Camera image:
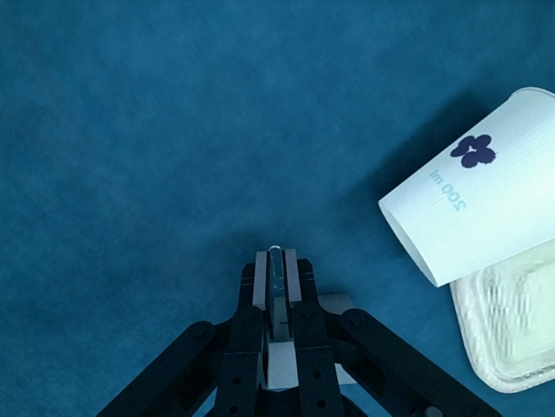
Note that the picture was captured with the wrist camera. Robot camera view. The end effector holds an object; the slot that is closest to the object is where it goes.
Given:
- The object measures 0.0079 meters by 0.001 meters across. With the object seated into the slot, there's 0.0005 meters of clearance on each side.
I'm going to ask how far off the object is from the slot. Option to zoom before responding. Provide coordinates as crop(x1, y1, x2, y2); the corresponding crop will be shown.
crop(220, 210, 350, 340)
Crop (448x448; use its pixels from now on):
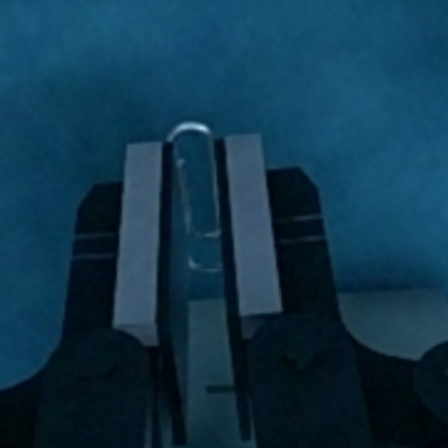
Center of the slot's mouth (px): (233, 388)
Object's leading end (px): (210, 271)
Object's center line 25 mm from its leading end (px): (194, 142)
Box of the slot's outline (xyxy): [205, 382, 261, 393]

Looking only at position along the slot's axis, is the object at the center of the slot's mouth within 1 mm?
No
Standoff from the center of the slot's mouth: 21.2 mm
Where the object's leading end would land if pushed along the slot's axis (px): (212, 389)

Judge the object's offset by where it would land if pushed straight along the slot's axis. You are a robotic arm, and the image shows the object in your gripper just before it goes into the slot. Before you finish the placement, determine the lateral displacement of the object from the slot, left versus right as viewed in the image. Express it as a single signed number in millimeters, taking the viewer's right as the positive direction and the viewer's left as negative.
-3.4 mm

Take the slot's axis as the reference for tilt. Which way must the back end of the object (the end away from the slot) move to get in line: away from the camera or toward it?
Away from the camera

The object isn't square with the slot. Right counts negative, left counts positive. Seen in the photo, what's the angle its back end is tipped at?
5°
